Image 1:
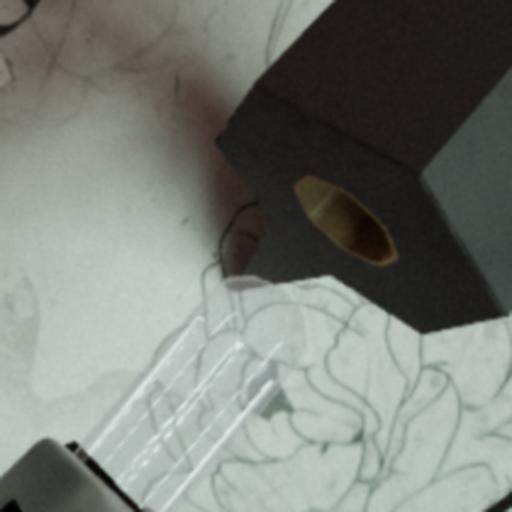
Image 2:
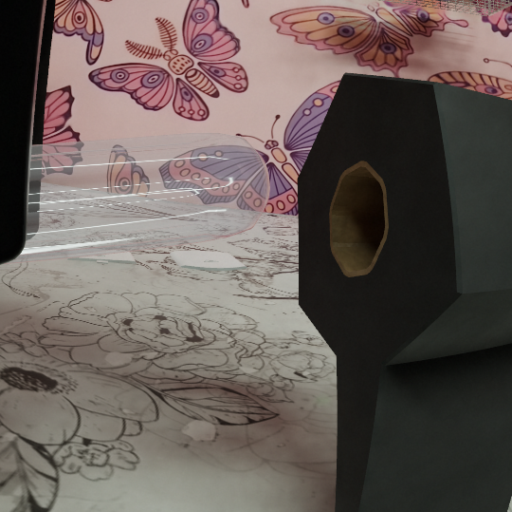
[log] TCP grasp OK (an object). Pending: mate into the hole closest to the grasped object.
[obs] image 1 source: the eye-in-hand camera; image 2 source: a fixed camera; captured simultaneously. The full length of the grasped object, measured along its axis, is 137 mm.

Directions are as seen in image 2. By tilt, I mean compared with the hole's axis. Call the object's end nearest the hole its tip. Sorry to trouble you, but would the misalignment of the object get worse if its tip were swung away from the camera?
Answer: Yes

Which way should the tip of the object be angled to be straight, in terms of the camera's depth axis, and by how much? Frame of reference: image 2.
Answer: Toward the camera, 5°

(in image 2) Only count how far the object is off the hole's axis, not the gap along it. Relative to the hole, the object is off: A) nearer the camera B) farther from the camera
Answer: B

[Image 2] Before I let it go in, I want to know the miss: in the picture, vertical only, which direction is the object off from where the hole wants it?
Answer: Up

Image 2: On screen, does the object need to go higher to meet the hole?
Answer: No

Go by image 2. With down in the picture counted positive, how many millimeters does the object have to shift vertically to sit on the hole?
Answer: 5.9 mm

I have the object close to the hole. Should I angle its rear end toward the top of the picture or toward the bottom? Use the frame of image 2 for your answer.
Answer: Top

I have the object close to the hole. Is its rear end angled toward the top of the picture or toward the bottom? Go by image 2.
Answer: Bottom

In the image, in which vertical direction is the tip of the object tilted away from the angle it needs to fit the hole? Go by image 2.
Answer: Up
